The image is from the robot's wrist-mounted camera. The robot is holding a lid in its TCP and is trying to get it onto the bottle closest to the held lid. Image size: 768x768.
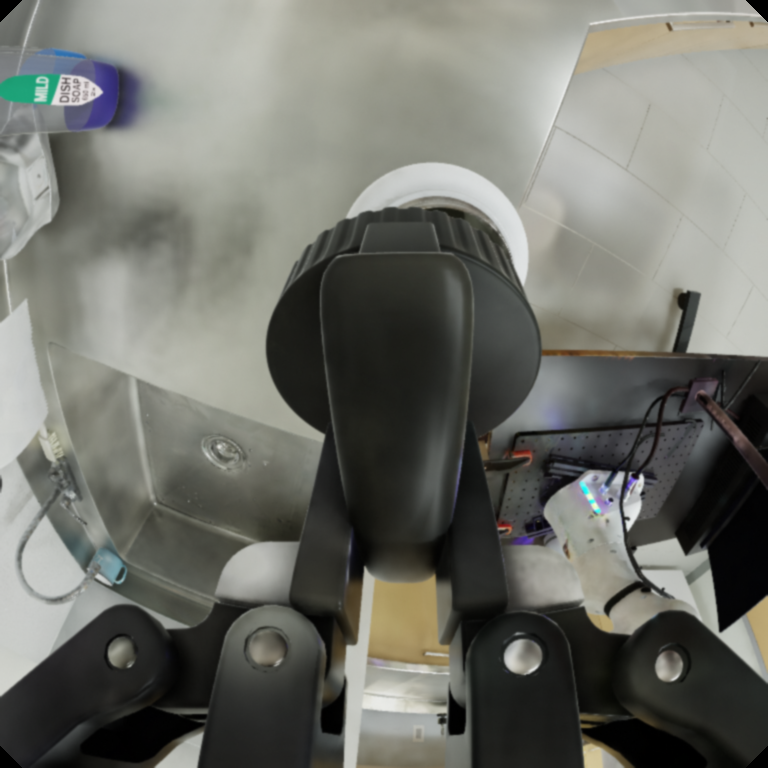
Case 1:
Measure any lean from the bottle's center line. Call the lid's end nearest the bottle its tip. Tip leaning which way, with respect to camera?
Toward the camera.

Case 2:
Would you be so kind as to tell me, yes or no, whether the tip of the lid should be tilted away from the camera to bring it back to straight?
Yes

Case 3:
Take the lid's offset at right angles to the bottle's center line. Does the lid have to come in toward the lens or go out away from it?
in

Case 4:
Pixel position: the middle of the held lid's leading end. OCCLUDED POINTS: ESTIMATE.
[403, 323]

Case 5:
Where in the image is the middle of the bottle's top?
[440, 280]

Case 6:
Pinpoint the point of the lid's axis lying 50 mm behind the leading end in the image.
[400, 479]

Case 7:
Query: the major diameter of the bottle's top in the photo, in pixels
153 px

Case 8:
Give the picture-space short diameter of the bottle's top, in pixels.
144 px

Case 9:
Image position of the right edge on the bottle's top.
[516, 274]

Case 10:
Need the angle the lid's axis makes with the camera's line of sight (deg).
35 deg

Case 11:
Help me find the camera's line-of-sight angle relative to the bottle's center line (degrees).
16 deg

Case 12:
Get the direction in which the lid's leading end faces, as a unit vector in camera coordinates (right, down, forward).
[0.05, -0.71, 0.71]

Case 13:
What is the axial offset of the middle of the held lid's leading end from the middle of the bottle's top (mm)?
35.3 mm

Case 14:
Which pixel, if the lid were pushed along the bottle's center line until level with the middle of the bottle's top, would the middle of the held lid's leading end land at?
[405, 287]

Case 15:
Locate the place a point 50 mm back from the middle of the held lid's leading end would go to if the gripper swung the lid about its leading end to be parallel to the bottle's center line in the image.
[398, 439]
